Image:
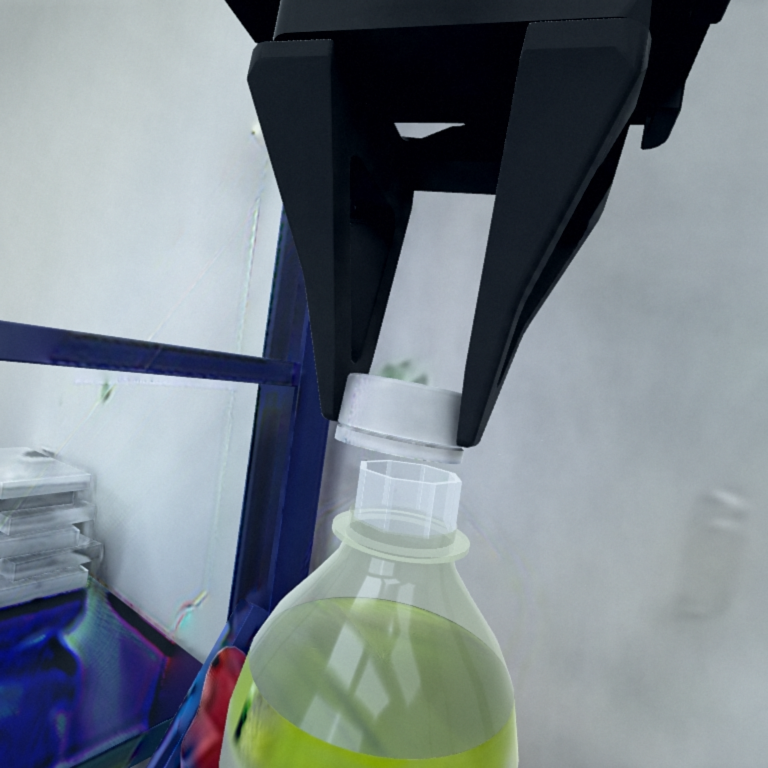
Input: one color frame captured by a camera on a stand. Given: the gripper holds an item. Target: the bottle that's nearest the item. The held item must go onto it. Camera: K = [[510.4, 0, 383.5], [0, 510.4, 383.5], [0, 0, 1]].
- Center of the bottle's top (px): (409, 470)
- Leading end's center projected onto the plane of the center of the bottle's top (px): (395, 465)
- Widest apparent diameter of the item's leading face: 129 px
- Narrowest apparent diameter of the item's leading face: 12 px
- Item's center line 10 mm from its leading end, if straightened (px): (403, 408)
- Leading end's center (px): (397, 449)
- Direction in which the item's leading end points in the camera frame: [-0.19, 0.98, -0.03]
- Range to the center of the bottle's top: 12.0 cm

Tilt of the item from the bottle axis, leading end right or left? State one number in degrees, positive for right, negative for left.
-3.4

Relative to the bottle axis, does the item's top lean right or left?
Right

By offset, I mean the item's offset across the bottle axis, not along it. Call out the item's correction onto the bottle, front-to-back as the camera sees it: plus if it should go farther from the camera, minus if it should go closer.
-4 mm

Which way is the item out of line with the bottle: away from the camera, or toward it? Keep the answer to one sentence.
It is out of line away from the camera.
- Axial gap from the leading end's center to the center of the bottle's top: 4 mm
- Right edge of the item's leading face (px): (461, 462)

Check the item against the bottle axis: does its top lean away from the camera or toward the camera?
Away

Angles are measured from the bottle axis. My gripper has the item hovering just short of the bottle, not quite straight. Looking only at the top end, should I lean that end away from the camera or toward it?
Toward the camera.
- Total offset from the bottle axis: 5 mm
